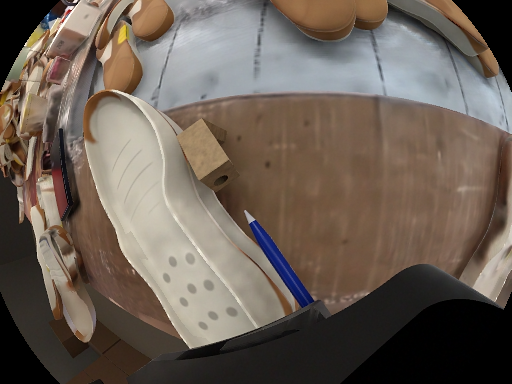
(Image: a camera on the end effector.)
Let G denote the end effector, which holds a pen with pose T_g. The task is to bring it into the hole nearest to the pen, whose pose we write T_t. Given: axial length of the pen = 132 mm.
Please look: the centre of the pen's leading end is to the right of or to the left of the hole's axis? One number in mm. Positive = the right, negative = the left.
+2.5
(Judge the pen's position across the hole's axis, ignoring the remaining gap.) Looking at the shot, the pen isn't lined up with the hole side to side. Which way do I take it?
Left
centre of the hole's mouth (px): (221, 180)
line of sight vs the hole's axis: 64°
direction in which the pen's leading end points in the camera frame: [-0.54, -0.78, 0.31]
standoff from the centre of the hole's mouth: 24.5 mm
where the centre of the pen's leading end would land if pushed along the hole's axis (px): (223, 177)
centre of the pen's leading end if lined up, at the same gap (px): (241, 213)
